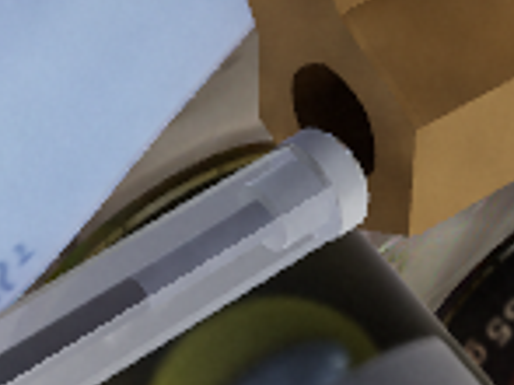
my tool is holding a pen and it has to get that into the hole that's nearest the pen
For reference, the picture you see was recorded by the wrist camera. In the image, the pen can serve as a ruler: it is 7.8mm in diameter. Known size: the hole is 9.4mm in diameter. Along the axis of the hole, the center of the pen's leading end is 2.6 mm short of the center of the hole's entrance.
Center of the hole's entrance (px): (332, 123)
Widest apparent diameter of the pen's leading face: 109 px
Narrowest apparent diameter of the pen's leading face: 53 px
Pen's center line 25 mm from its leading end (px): (53, 345)
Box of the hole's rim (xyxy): [291, 62, 375, 182]
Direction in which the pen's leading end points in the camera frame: [0.76, -0.47, 0.44]
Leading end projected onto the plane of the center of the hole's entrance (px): (365, 157)
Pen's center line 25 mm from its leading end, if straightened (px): (46, 329)
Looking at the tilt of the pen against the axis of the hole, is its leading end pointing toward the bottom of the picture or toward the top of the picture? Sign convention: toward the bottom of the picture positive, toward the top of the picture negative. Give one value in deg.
-3
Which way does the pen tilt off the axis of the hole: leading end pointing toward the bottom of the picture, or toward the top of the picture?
Up
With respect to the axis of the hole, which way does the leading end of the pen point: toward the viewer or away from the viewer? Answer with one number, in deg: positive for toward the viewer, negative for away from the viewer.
1
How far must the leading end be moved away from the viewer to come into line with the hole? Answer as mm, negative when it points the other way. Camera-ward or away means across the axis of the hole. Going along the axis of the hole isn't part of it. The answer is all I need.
1.8
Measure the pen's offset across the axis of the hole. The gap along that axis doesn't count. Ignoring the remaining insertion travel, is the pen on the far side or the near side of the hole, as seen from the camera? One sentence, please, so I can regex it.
It is on the near side.
